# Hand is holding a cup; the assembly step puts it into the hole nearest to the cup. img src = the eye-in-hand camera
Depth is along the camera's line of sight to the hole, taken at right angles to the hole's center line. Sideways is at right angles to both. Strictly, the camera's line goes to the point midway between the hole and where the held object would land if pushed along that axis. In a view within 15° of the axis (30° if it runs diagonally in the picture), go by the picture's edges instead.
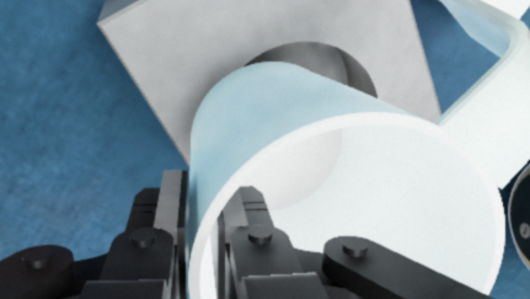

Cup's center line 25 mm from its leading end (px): (282, 161)

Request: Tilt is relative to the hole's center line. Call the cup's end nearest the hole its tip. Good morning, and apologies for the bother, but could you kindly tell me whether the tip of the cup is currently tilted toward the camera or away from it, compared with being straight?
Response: Away

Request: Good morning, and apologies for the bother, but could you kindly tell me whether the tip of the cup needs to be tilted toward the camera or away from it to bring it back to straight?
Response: Toward

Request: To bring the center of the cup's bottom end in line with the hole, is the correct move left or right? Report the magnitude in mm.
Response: 14 mm right

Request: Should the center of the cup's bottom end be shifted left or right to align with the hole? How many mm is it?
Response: 14 mm right
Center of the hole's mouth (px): (298, 127)
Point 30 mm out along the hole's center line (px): (319, 157)
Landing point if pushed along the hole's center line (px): (266, 135)
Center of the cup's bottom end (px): (269, 140)
